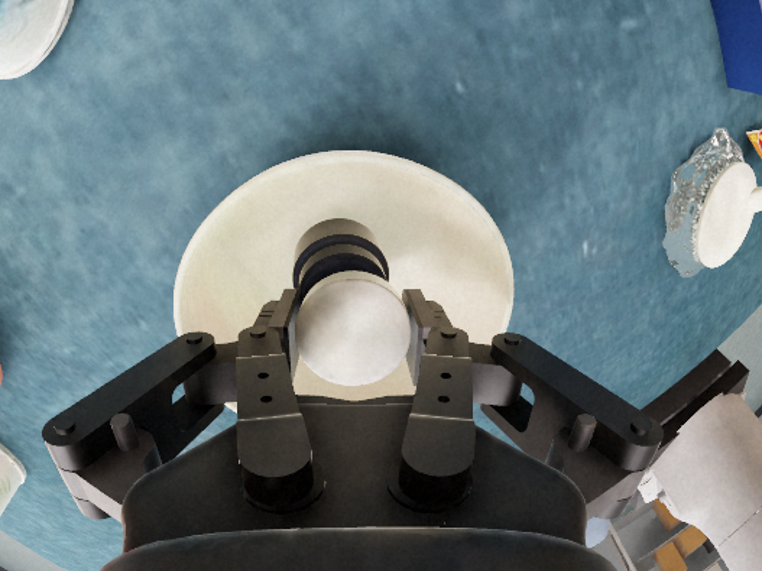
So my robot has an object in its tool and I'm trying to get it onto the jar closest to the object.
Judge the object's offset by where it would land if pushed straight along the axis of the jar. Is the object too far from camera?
Yes
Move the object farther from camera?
No
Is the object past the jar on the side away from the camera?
Yes
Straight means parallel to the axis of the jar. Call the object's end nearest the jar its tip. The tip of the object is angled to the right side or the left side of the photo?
It is angled to the right side.
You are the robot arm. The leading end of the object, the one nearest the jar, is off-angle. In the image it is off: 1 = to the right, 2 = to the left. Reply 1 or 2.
1
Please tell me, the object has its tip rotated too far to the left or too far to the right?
Too far to the right.
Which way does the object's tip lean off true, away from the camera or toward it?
Away
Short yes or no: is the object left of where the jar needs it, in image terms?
No
